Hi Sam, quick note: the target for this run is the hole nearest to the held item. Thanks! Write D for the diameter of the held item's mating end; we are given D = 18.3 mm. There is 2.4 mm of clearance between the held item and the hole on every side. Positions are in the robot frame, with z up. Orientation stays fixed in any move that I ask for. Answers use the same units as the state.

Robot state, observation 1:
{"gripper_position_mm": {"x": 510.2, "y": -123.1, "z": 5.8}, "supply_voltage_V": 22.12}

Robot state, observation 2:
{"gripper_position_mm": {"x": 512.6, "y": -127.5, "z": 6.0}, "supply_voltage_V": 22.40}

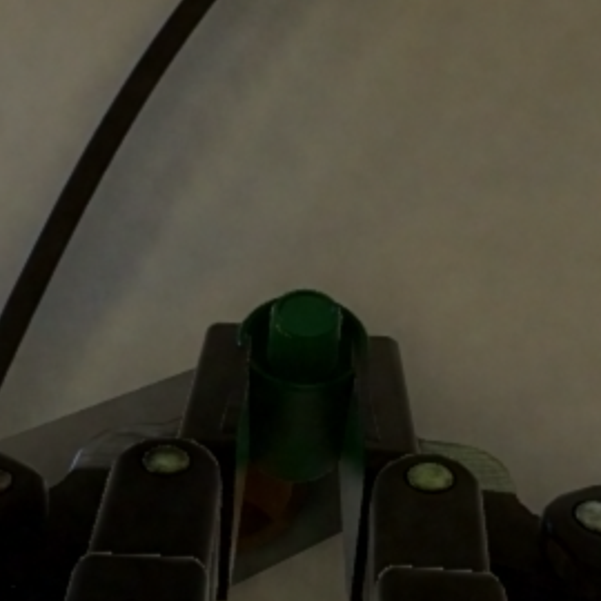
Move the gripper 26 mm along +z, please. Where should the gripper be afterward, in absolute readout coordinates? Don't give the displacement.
{"x": 512.6, "y": -127.5, "z": 32.0}
